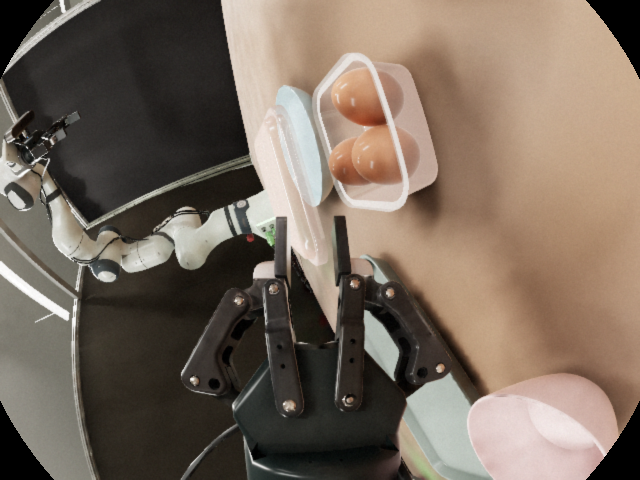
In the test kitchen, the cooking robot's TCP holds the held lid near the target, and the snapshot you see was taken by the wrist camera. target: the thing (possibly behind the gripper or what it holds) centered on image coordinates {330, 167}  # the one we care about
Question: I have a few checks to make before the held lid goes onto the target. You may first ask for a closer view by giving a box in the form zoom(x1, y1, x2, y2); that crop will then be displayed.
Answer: zoom(140, 10, 370, 240)
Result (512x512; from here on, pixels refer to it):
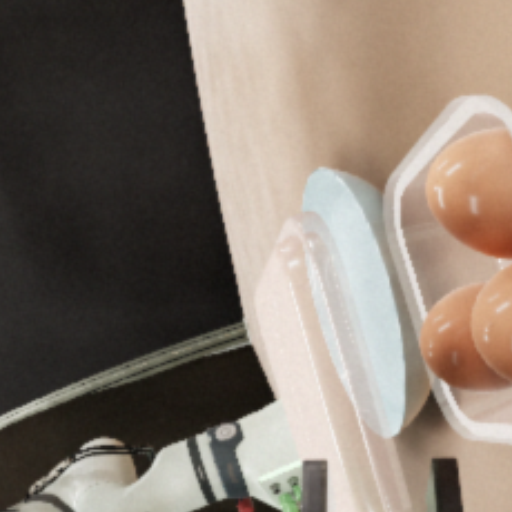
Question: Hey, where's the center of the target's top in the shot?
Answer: (425,351)
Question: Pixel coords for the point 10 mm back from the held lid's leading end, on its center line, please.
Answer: (304,401)
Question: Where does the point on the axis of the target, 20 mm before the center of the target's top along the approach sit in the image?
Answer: (370,366)
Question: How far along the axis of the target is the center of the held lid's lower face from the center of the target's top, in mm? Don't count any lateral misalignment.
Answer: 33.9 mm
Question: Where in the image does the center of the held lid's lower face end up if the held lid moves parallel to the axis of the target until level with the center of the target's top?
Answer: (428,363)
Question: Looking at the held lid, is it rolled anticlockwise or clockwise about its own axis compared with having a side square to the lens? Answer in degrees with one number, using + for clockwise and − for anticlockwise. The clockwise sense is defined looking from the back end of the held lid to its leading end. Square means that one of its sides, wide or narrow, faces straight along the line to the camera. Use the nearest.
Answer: 4
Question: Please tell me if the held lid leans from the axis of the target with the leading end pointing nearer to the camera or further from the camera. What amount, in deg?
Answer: further, 1°
